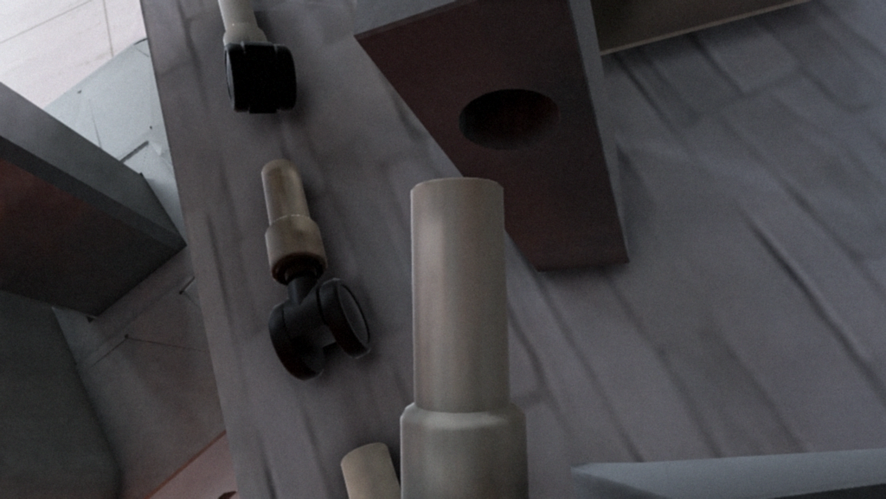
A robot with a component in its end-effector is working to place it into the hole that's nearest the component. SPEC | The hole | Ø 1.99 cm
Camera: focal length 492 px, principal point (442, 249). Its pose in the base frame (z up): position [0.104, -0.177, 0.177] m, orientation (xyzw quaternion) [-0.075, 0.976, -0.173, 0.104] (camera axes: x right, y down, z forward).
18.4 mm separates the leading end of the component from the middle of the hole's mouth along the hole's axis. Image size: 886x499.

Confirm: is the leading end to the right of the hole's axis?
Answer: No
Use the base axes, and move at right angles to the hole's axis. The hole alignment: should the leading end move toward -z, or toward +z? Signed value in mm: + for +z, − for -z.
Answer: -8.5
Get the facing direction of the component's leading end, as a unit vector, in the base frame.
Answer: [0.16, -0.95, 0.26]
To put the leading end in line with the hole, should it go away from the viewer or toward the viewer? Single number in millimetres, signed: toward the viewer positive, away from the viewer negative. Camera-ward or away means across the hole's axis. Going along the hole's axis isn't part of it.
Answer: -7.6
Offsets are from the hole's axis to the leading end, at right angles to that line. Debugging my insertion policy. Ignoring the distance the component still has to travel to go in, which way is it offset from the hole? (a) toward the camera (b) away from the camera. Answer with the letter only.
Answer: a
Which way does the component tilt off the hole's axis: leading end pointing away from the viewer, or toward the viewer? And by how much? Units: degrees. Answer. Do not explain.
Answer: 15° toward
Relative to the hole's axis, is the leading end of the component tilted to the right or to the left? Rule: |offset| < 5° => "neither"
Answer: neither
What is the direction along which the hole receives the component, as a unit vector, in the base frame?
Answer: [0.16, -0.99, 0.00]
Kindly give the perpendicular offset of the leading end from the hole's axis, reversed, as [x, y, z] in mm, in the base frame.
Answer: [-8.7, -1.4, -8.5]
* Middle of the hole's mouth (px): (508, 122)
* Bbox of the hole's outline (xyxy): [458, 88, 560, 149]
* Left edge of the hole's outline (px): (457, 123)
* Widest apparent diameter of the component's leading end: 92 px
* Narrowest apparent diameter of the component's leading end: 21 px
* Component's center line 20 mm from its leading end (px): (459, 305)
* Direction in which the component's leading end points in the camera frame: [-0.02, -0.99, 0.10]
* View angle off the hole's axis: 55°
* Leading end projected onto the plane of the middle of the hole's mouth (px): (458, 99)
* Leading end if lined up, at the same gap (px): (511, 206)
